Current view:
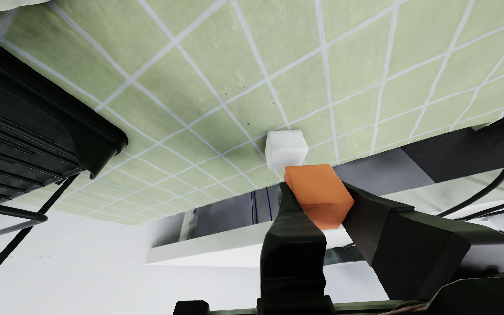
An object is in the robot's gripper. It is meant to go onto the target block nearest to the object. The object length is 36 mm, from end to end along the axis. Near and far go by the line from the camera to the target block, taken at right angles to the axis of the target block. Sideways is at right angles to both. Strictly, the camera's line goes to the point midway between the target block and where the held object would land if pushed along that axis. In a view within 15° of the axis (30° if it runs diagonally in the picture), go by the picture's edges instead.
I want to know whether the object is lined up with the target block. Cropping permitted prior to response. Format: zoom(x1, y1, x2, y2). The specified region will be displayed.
zoom(240, 130, 370, 260)
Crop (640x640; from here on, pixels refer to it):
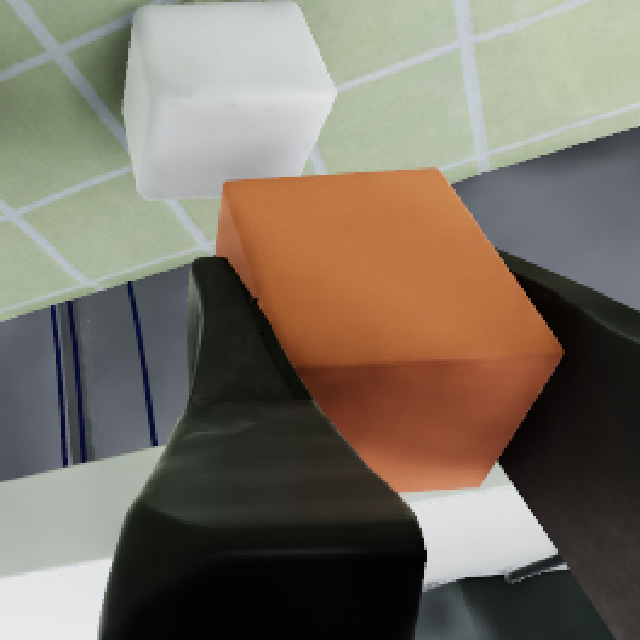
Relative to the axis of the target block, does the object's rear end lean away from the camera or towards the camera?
towards
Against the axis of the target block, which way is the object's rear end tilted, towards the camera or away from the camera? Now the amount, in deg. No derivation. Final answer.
12.0 degrees towards
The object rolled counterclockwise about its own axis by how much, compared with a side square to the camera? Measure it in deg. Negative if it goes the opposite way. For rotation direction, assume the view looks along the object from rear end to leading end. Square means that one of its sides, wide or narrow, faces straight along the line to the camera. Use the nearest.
-23.7
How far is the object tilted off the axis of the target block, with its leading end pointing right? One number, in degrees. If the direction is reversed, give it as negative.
-2.5
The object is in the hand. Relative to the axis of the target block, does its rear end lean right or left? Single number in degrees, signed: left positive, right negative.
-2.5
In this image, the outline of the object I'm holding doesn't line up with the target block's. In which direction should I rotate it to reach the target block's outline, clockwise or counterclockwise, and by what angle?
Clockwise, 3.7°.
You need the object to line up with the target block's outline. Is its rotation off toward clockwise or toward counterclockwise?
It's off toward counterclockwise.
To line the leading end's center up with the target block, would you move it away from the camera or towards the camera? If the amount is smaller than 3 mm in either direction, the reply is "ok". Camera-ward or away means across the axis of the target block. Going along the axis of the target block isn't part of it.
towards
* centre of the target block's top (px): [232, 155]
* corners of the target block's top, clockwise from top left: [159, 104], [340, 96], [293, 197], [140, 205]
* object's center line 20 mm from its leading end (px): [353, 341]
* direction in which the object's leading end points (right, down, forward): [-0.03, -0.62, 0.79]
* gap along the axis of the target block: 20.1 mm
